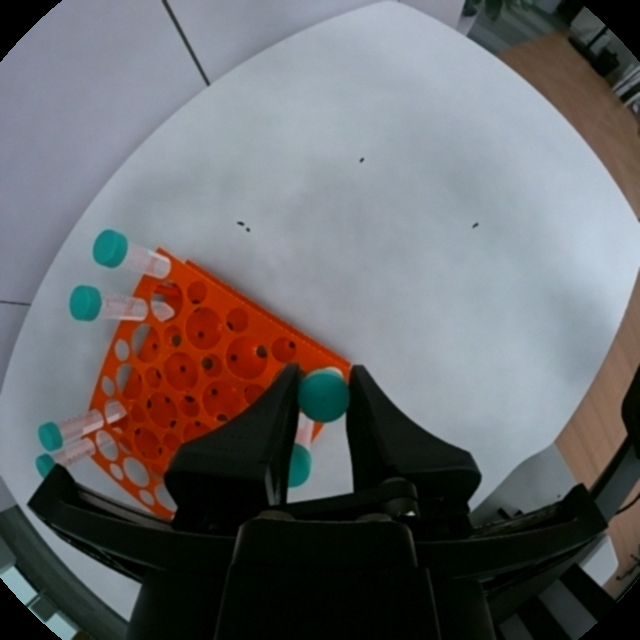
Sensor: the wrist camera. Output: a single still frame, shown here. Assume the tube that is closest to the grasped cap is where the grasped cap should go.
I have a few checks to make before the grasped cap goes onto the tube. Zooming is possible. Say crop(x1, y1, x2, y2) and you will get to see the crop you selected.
crop(260, 320, 380, 440)
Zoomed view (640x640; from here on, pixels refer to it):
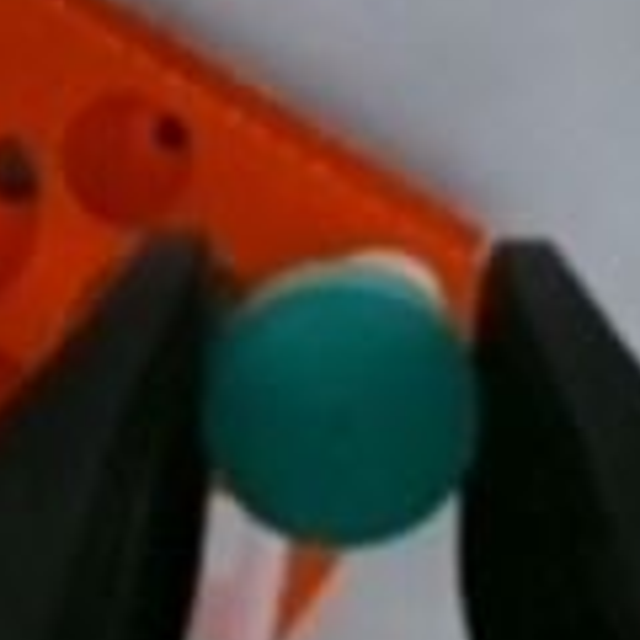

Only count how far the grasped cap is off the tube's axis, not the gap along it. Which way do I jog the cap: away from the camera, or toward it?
away

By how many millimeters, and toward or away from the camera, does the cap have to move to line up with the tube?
6 mm away from the camera.
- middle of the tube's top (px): (385, 466)
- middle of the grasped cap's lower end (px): (340, 391)
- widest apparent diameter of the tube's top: 209 px
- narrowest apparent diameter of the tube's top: 197 px
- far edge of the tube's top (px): (387, 564)
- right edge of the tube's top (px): (491, 462)
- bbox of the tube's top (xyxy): [280, 365, 489, 563]
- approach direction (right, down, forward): [0.02, 0.02, 1.00]
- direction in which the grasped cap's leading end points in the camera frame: [0.01, 0.04, 1.00]
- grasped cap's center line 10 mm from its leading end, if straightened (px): (339, 423)
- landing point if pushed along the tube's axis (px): (340, 390)
